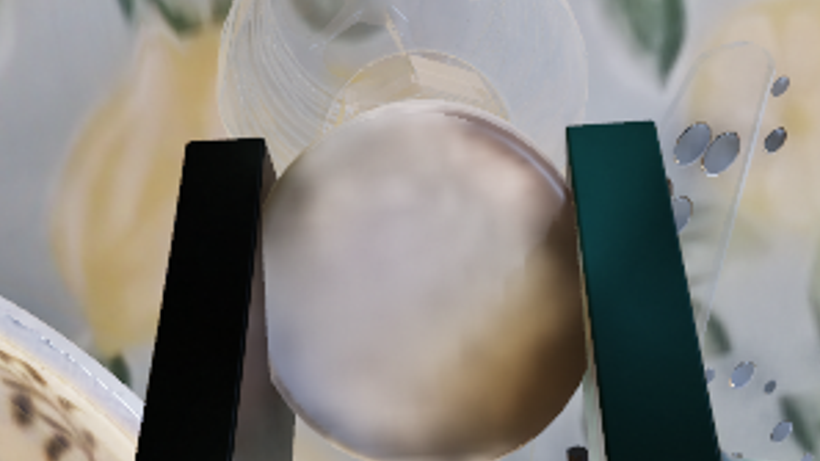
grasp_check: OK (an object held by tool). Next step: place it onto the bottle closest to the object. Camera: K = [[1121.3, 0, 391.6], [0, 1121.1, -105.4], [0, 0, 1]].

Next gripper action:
Swing the object's tail end 5.2° right and 11.0° to the far side, pivoting on its leading end. Shift the object 1.5 mm right. Then guide it straight on.

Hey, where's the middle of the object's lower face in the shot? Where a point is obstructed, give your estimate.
(430, 256)

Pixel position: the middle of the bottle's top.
(425, 168)

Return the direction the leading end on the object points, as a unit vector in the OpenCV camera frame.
[0.09, 0.12, 0.99]

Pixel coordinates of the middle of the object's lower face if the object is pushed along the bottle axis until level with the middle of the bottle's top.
(411, 165)

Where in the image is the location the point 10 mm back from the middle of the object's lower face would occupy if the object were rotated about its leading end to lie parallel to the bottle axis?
(440, 301)
